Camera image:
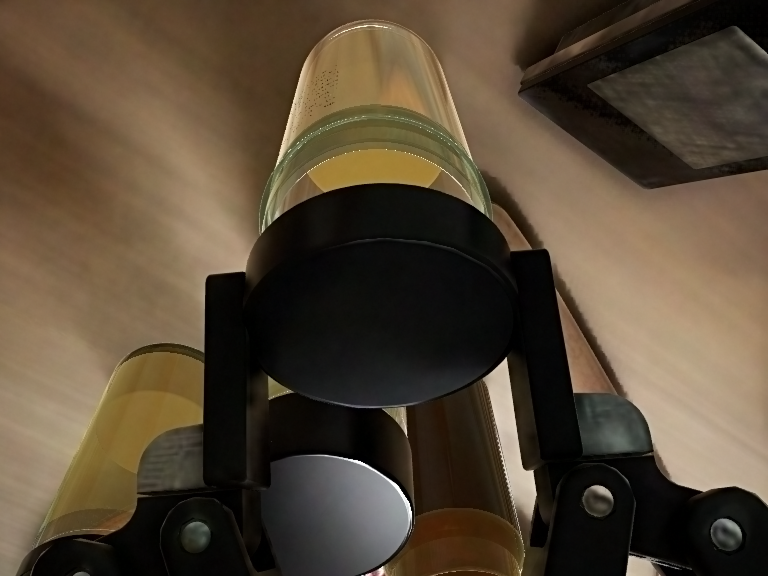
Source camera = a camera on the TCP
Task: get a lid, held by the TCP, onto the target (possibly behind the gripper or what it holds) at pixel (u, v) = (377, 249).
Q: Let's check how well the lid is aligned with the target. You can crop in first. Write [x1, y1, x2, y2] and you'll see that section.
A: [60, 0, 520, 460]
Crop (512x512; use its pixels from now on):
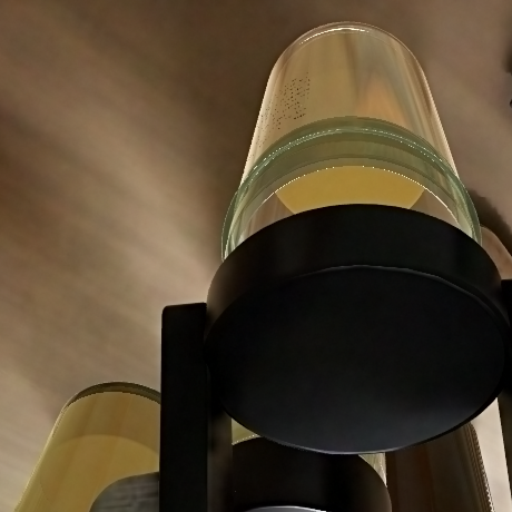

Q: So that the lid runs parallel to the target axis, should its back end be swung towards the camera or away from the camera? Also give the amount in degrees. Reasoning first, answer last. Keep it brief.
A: If it were straight, the lid would be seen about 32° from end-on
It's seen about 48° from end-on
Its back end leans 48 - 32 = 16° away from the camera, so its leading end points towards the camera
Answer: towards, 16 deg

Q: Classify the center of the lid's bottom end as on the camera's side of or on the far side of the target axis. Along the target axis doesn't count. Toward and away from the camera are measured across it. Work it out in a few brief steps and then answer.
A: Leading end at (356,316), target at (352,278)
Gap along the axis ≈ 7.8 mm
Pushed straight on, it lands at (355,294)
Its miss has a component of 16.0 px away from the camera
Scale that way ≈ 4.84 px/mm
Offset = 16.0 / 4.84 = 3.3 mm
Answer: far side

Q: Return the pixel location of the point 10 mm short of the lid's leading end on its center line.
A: (358,362)

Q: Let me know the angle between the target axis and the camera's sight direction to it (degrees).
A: 29 deg

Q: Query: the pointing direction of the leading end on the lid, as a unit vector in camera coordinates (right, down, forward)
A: [-0.04, -0.75, 0.66]

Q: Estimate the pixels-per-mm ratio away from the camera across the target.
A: 4.9

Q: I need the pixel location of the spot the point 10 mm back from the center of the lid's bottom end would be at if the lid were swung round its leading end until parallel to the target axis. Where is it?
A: (357,349)
